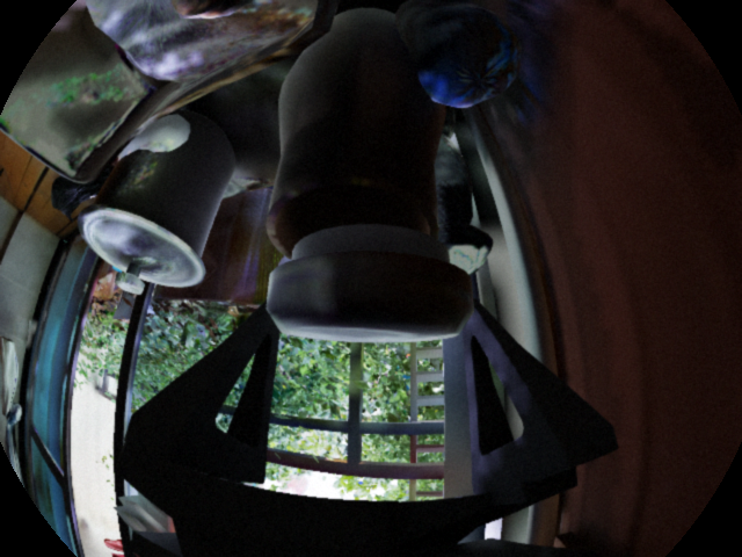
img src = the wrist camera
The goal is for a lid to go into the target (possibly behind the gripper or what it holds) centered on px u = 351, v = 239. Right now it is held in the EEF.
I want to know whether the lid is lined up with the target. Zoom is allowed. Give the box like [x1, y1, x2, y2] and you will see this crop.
[130, 90, 470, 430]
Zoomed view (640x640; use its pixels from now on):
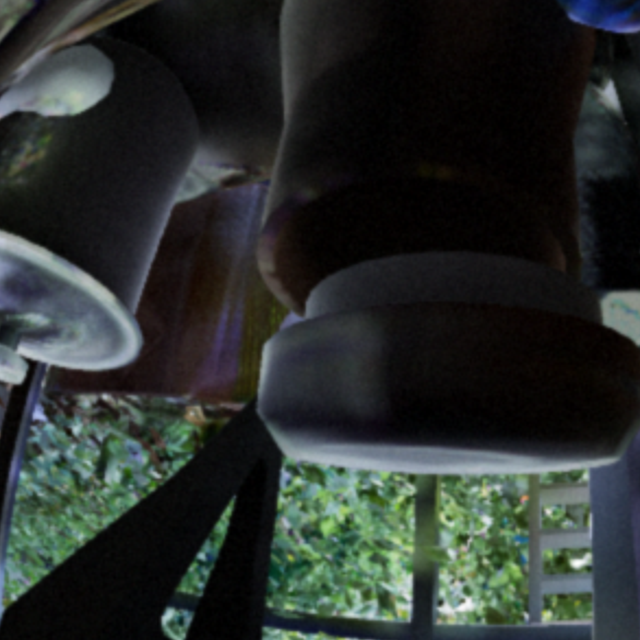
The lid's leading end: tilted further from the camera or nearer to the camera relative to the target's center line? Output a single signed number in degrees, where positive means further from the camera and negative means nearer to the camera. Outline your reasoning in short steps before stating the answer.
Leading end at (453, 320)
30 mm back along its center line: (451, 454)
If it were straight, that would be at (450, 450)
The difference has a component of 5.5 px further from the camera
At about 1.24 px/mm, that's 5.5 / 1.24 = 4.4 mm
Its rear end leans asin(4.4 / 30) = 8° that way, so its leading end points nearer to the camera
So: -8
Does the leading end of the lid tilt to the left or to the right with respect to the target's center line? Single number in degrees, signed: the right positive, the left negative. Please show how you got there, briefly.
Leading end at (453, 320)
30 mm back along its center line: (451, 454)
If it were straight, that would be at (450, 450)
The difference has a component of 1.7 px to the right
At about 4.83 px/mm, that's 1.7 / 4.83 = 0.4 mm
Its rear end leans asin(0.4 / 30) = 1° that way, so its leading end points to the left
So: -1
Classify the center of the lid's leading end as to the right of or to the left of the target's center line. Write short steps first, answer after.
Leading end at (453, 320), target at (418, 280)
Gap along the axis ≈ 13.4 mm
Pushed straight in, it lands at (455, 271)
Its miss has a component of 36.5 px to the right
Scale that way ≈ 4.14 px/mm
Offset = 36.5 / 4.14 = 8.8 mm
So: right
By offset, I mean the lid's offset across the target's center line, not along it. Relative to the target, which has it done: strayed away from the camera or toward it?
toward
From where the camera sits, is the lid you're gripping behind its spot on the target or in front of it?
In front
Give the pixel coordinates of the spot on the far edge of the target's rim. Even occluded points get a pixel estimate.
(418, 345)
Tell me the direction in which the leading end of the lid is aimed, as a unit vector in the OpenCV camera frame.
[0.02, -0.96, 0.29]
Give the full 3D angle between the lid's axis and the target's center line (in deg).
9
